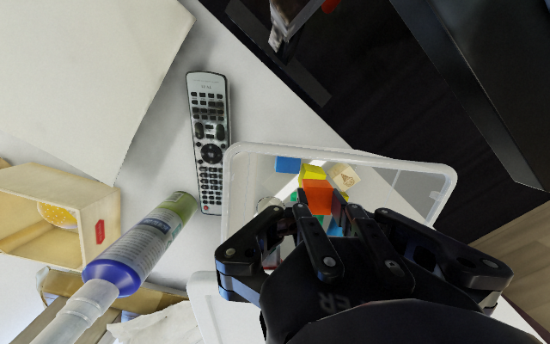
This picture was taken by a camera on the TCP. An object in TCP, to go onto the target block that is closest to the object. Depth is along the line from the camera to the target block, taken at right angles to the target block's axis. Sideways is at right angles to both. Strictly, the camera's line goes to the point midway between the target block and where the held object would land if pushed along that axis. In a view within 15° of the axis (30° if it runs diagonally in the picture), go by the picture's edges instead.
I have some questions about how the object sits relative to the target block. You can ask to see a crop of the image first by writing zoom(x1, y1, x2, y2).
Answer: zoom(260, 120, 360, 220)
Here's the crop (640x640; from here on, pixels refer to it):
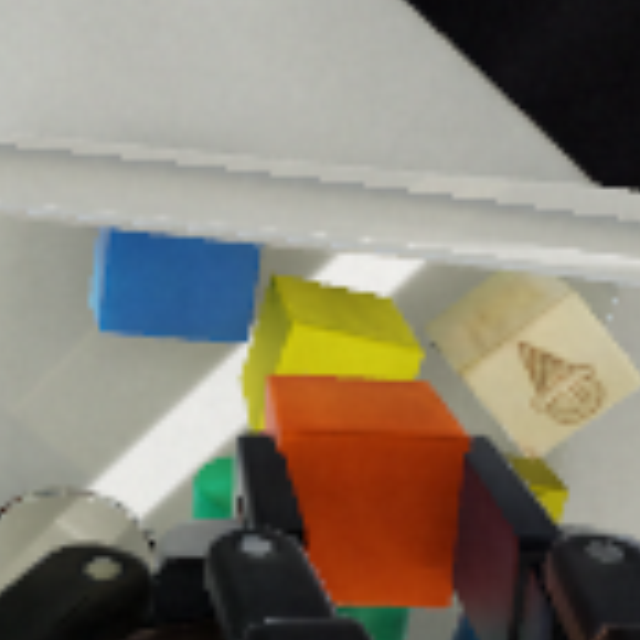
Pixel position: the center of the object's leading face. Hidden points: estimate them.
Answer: [340, 453]
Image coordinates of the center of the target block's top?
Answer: [339, 397]
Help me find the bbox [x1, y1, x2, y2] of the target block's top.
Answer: [253, 322, 428, 469]
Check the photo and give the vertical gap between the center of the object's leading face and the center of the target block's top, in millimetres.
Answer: 40.0 mm
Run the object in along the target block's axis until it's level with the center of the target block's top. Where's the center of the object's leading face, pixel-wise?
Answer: [300, 363]
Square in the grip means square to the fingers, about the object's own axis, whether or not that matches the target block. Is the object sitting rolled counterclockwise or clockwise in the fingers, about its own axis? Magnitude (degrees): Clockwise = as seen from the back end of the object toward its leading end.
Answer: Clockwise, 1°
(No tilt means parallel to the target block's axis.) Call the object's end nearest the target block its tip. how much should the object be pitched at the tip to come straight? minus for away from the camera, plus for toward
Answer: +7°
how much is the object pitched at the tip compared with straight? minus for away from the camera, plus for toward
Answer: -7°
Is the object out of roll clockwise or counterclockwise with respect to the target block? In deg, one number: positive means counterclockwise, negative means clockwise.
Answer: +12
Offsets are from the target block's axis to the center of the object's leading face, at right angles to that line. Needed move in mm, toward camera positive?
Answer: -11.6 mm
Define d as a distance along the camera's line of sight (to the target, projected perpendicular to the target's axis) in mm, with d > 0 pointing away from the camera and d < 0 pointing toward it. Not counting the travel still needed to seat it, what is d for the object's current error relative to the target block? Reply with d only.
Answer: -11.6
